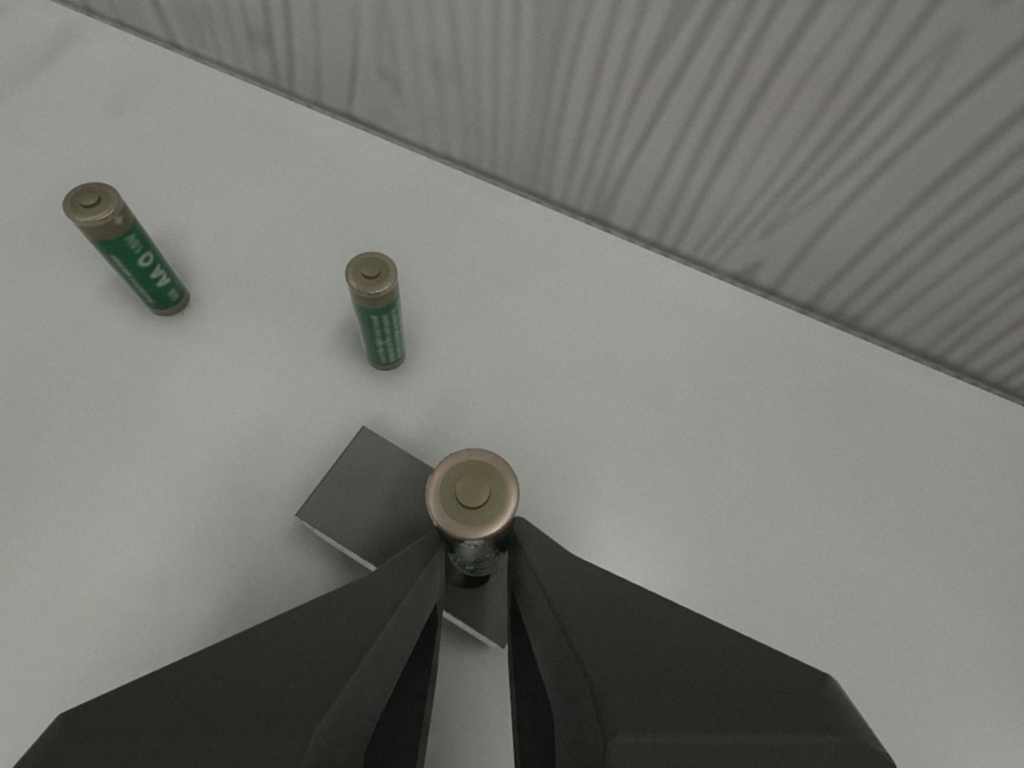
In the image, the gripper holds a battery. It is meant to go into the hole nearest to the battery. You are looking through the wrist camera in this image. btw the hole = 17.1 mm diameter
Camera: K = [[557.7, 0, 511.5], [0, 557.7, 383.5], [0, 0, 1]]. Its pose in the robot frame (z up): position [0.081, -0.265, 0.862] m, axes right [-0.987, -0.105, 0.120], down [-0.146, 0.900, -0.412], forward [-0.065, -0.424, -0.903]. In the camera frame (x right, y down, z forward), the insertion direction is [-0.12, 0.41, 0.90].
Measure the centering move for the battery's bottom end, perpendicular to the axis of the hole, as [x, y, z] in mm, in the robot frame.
[1.7, 0.3, 0.0]

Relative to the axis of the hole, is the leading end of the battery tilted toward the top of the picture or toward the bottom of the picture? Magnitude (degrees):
0.4 degrees down

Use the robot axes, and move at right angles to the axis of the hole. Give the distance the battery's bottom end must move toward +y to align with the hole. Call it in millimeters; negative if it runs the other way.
0

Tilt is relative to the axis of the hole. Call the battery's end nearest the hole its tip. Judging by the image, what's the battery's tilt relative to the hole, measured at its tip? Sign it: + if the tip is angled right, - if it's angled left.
4.7°

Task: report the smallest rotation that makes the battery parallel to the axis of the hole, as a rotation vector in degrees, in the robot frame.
[0, -5, 0]

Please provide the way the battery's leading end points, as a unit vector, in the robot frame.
[-0.08, 0.00, -1.00]

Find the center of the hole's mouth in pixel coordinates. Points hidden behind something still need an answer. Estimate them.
(467,552)

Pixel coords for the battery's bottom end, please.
(478,544)

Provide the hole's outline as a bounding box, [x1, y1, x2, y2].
[433, 517, 502, 588]

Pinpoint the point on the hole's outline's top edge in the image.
(469,517)

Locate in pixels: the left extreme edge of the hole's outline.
(433,551)

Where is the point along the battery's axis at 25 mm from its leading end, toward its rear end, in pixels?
(476,523)

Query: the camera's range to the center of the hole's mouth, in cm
14.4 cm

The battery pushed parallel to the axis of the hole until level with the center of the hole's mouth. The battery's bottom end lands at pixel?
(475,551)

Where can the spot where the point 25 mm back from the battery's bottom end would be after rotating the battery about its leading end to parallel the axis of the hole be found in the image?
(486,524)

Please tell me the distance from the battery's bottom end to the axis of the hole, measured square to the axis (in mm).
2
